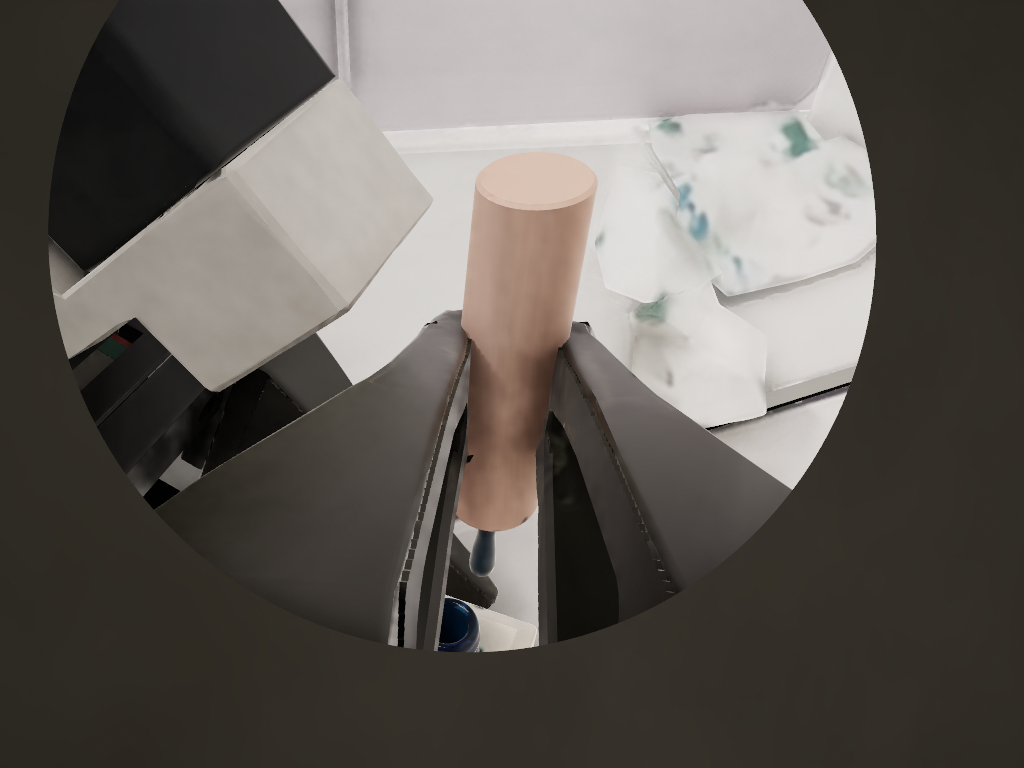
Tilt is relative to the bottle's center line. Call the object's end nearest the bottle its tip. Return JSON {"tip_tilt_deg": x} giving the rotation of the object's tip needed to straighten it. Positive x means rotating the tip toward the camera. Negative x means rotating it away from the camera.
{"tip_tilt_deg": 6}
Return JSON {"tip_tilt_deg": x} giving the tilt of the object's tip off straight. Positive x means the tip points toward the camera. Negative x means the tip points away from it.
{"tip_tilt_deg": -6}
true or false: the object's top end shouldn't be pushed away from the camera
false
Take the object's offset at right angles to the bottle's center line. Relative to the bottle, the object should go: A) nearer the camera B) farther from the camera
A
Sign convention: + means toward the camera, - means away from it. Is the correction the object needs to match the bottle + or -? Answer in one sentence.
The correction is +.
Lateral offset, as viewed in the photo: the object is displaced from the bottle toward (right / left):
Right
